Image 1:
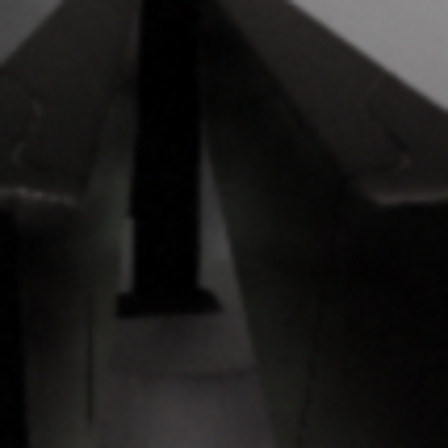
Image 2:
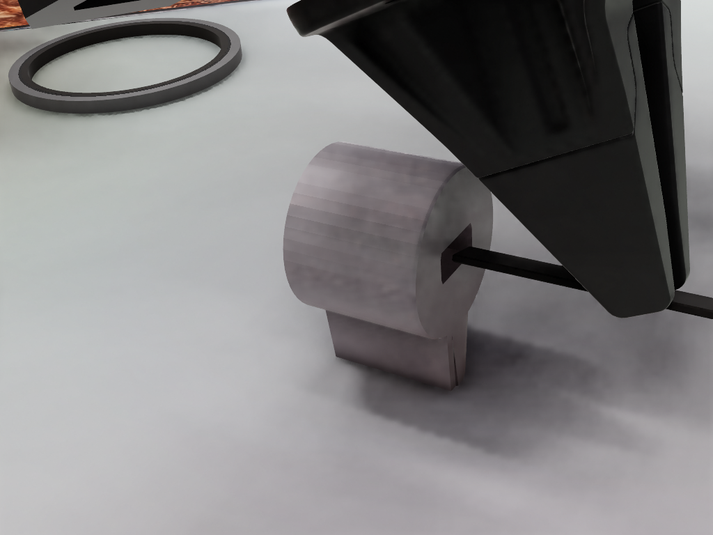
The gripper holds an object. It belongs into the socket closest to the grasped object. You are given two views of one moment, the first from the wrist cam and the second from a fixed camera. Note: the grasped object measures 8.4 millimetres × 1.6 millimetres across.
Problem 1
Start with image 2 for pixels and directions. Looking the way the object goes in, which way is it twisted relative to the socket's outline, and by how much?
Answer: Clockwise, 18°

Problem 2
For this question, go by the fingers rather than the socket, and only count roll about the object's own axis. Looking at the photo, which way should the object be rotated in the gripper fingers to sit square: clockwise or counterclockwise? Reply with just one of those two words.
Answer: counterclockwise

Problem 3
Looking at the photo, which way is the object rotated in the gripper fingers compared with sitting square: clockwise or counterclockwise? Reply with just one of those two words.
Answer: clockwise

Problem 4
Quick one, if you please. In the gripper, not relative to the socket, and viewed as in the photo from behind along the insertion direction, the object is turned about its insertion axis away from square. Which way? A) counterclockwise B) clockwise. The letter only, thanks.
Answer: B
